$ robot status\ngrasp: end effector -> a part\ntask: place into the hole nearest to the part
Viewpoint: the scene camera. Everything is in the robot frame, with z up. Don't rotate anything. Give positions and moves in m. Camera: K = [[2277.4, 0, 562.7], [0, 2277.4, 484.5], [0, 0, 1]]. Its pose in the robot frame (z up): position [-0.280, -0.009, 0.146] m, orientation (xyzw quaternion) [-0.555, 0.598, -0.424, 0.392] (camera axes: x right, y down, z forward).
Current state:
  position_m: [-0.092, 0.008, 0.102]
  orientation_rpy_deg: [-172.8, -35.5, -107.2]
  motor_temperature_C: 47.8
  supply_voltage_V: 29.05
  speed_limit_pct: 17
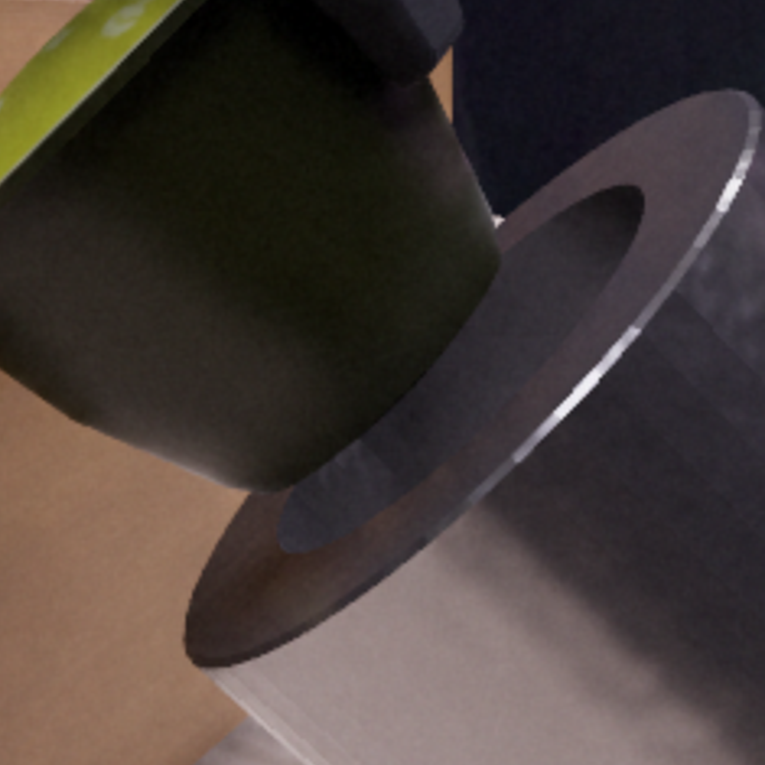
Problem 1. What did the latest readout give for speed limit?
17%
